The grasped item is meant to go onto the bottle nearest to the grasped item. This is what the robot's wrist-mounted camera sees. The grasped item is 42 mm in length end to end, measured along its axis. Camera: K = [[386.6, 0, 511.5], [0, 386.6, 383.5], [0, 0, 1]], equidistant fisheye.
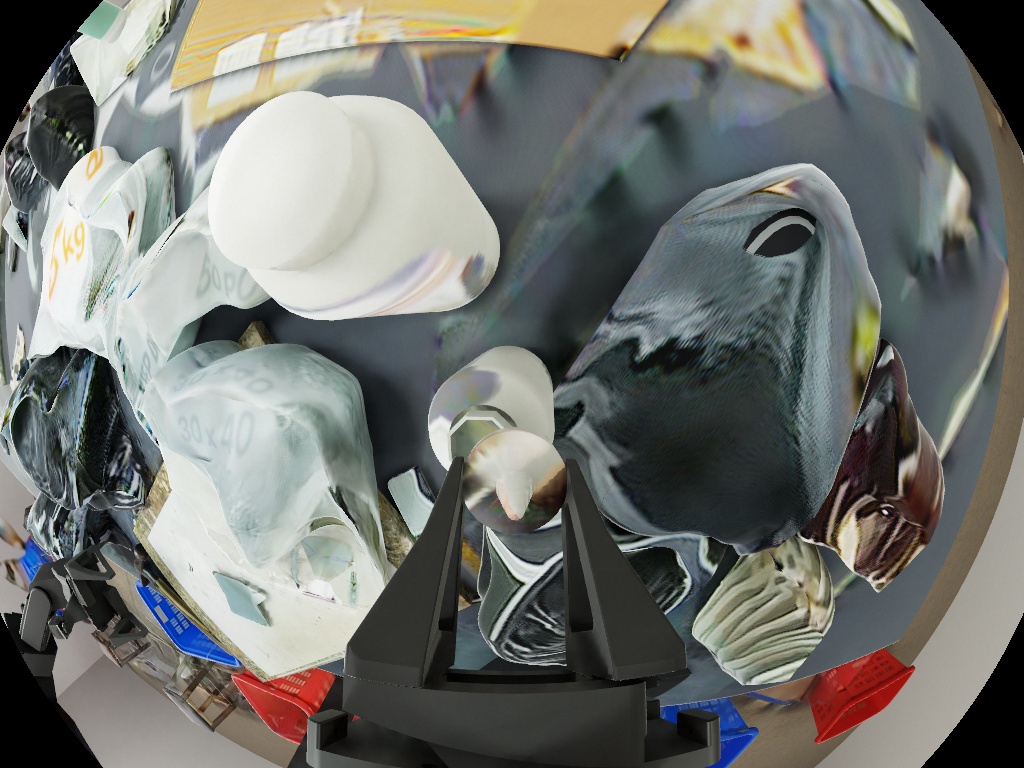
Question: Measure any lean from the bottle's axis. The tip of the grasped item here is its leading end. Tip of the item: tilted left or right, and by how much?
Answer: Left by 2°

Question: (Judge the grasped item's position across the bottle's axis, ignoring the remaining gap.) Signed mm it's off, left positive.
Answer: -16.4 mm

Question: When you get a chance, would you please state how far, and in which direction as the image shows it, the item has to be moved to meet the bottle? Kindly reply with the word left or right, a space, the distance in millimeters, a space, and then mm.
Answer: left 16.4 mm

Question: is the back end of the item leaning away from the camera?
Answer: no

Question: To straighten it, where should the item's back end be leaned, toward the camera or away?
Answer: It should be leaned away from the camera.
